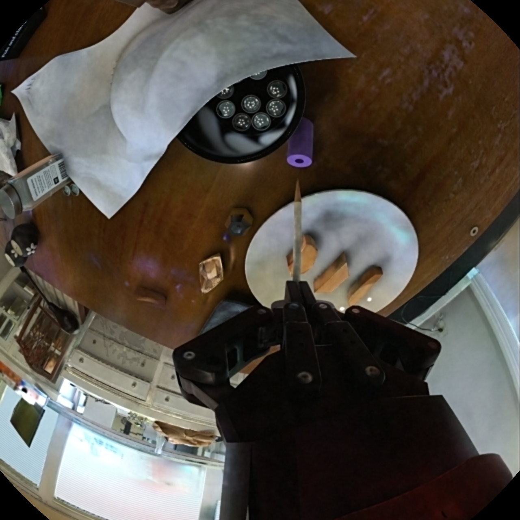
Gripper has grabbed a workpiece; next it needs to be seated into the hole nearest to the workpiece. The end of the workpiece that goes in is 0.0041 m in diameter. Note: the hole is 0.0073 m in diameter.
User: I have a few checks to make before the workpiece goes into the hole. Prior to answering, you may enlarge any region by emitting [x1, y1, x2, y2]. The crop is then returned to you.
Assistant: [250, 130, 350, 230]
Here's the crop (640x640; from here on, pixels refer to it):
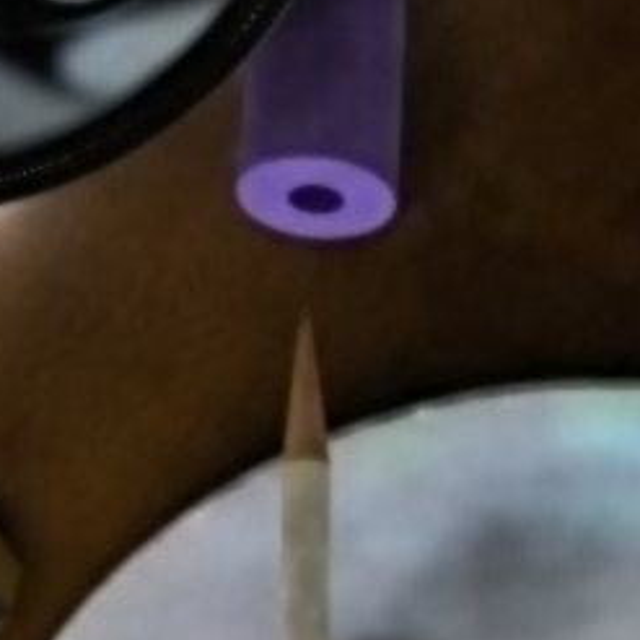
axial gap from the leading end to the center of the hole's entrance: 16 mm
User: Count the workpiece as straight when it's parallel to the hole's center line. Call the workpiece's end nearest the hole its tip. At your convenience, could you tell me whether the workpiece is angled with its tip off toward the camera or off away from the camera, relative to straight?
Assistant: Toward
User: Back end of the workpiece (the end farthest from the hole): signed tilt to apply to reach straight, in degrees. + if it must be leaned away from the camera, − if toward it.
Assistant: -3°
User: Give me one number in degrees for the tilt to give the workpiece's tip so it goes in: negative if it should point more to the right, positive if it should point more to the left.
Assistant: -5°
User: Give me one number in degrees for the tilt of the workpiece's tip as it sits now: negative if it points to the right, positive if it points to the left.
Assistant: +5°
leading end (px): [304, 306]
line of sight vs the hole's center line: 59°
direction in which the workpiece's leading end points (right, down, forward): [0.04, -1.00, 0.05]
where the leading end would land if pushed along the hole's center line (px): [313, 194]
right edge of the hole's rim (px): [344, 202]
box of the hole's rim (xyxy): [287, 185, 344, 213]
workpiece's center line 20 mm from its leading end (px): [305, 460]
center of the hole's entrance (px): [316, 199]
